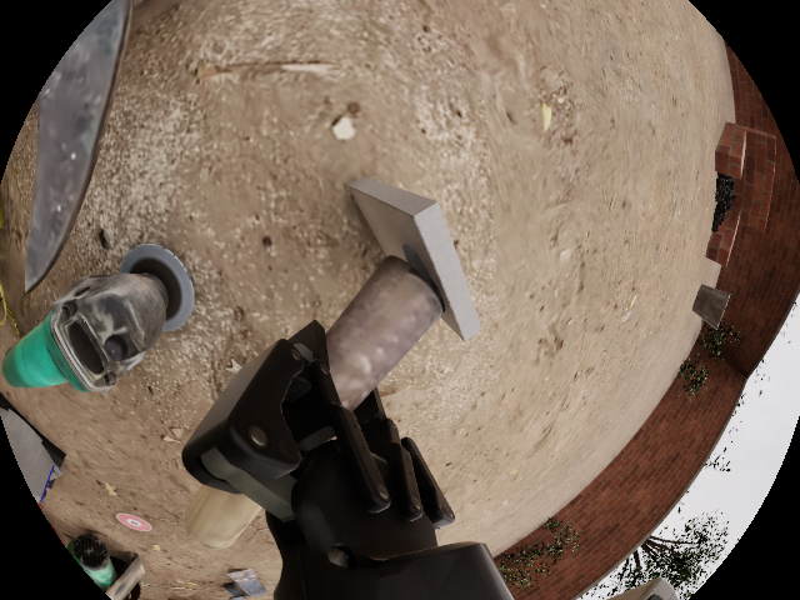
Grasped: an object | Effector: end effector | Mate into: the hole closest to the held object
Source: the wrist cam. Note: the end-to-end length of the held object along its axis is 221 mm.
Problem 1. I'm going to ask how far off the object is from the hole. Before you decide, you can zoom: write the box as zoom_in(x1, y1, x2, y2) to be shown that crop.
zoom_in(290, 210, 490, 410)
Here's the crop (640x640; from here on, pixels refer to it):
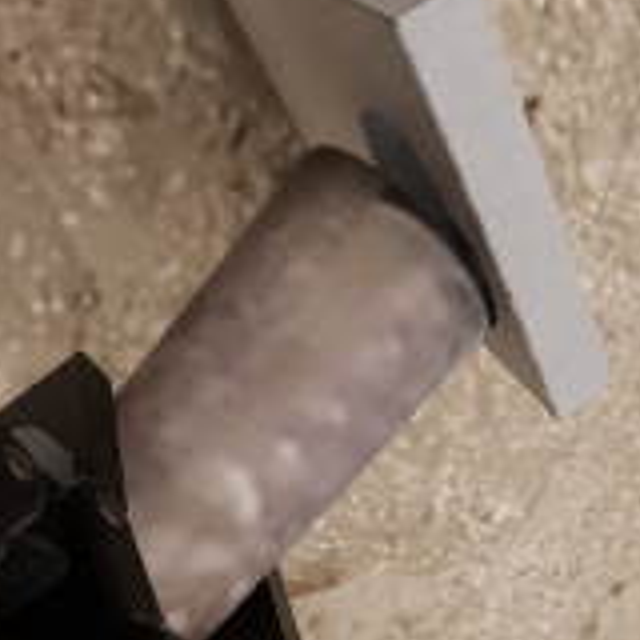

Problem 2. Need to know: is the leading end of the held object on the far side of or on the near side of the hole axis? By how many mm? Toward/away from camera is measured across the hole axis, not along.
Can't tell exactly from this view: probably between 14 mm to the near side and 2 mm to the far side. I'd look again from closer, or from another side.

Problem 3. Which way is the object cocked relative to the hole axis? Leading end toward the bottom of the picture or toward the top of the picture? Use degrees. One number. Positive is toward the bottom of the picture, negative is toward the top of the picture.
-15

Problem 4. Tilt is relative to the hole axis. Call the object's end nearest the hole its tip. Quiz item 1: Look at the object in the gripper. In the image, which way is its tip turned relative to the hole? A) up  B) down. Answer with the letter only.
A

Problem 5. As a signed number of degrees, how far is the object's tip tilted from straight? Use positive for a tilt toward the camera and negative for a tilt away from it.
-13°

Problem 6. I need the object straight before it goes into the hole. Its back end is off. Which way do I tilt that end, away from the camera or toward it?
Away from the camera.

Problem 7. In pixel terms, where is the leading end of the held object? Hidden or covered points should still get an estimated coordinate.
(395, 246)

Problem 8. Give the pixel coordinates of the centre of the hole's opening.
(428, 220)

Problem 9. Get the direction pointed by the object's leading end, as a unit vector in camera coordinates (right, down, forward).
[0.61, -0.73, 0.31]

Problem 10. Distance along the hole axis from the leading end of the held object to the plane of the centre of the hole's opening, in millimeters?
9 mm

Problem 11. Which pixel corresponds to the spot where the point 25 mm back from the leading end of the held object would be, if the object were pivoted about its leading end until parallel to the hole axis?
(292, 315)

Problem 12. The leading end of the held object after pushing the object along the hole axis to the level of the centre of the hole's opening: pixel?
(433, 220)
